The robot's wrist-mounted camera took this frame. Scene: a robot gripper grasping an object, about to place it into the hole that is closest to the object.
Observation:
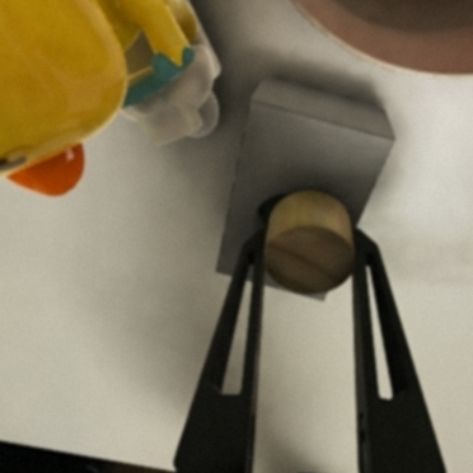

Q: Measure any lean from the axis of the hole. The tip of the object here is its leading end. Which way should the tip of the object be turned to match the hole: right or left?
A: Right
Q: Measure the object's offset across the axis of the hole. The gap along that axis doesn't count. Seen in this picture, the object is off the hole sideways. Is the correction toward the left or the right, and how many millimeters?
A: Toward the left, 6.4 mm
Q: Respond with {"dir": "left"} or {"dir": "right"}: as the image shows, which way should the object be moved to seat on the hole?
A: {"dir": "left"}
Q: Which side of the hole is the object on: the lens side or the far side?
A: the lens side
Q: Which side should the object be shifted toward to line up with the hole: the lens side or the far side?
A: the far side
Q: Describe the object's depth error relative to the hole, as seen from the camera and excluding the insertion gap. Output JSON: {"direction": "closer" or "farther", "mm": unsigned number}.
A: {"direction": "closer", "mm": 6.8}
